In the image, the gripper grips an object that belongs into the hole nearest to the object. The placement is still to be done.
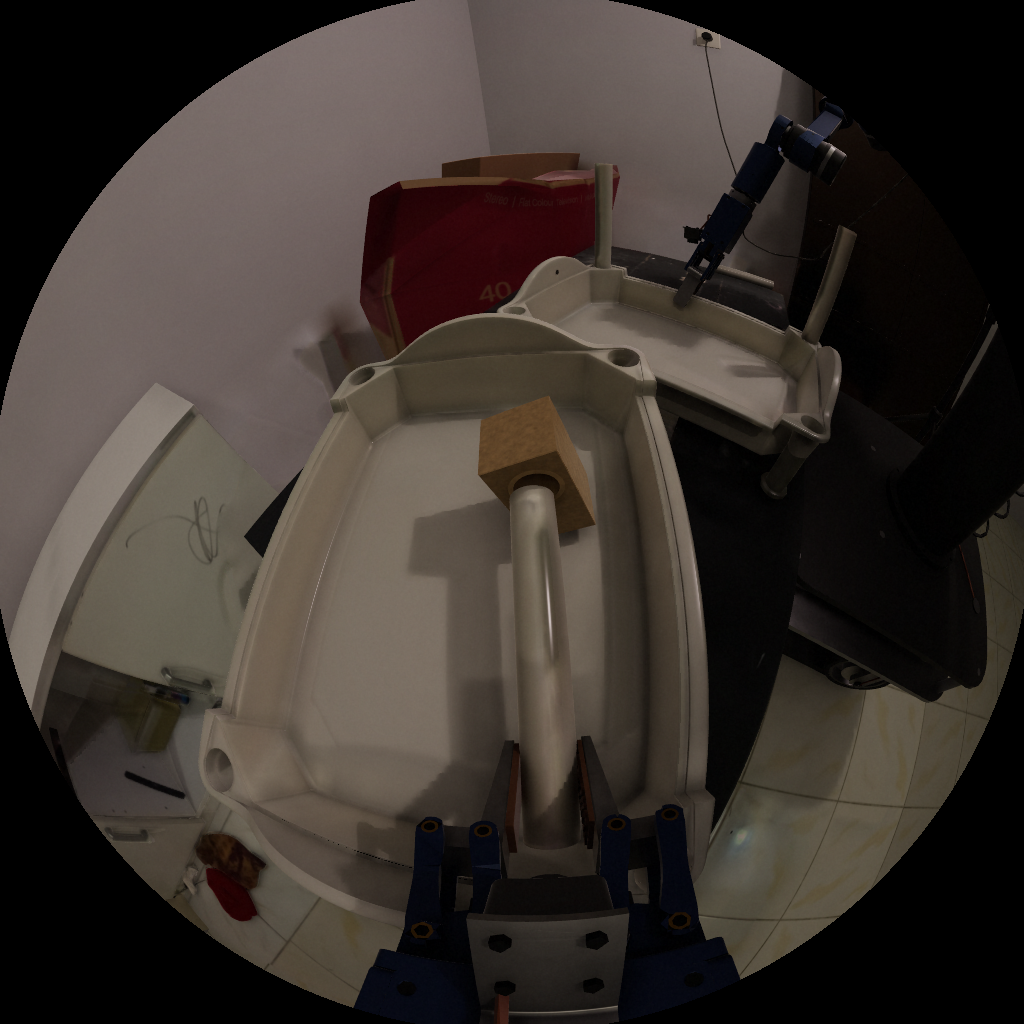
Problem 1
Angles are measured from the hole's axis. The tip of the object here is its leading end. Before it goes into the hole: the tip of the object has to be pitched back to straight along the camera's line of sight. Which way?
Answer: Away from the lens

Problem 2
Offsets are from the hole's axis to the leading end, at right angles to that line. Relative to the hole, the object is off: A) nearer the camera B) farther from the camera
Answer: B

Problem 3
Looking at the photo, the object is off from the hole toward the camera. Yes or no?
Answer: No

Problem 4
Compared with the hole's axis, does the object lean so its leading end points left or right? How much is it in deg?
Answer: 1° left

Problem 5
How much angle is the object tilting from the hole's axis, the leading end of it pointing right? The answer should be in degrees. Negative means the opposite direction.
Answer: -1
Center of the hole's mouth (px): (536, 488)
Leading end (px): (531, 497)
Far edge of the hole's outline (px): (537, 501)
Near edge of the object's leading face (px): (530, 484)
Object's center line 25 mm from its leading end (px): (534, 535)
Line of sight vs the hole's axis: 53°
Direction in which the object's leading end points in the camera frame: [-0.04, -0.85, 0.53]
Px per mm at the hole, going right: 1.7
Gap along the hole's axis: 2.2 mm
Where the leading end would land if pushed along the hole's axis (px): (531, 494)
